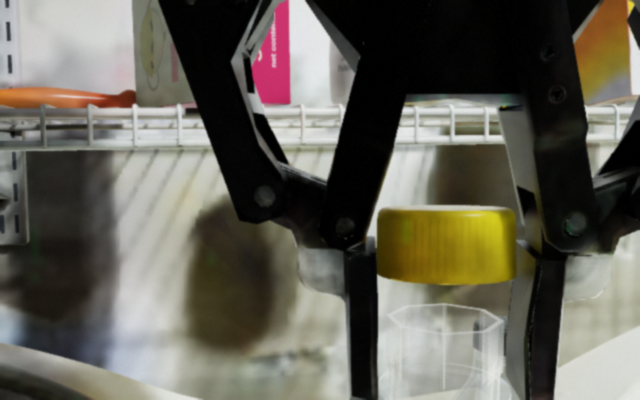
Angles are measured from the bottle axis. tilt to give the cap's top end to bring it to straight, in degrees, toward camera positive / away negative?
+3°

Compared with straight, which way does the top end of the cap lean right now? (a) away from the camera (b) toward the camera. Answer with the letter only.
a

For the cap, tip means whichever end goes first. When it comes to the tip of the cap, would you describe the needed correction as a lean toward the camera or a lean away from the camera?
Away
